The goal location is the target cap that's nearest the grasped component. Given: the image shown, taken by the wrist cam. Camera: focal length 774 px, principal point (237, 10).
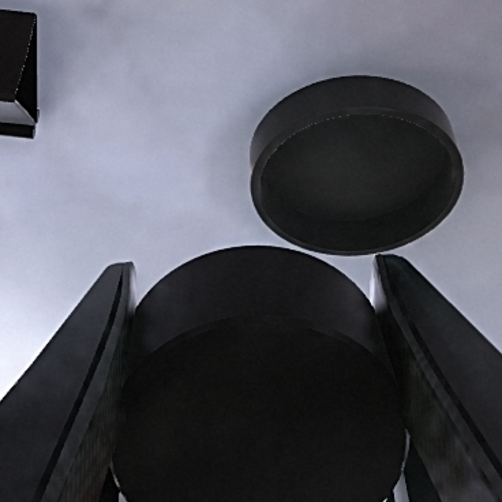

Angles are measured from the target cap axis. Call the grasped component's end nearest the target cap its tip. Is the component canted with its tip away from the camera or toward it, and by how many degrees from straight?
Tip away from the camera, 18°

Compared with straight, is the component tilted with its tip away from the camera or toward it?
It's tilted with its tip away from the camera.

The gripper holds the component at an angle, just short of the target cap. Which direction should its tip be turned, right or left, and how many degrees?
Right, 3 degrees

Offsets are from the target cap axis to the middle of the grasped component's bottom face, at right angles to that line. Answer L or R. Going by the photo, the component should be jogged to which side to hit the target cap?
R

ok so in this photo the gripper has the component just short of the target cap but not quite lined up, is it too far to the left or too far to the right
too far to the left

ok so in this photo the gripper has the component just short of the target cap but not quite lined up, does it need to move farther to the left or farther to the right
farther to the right
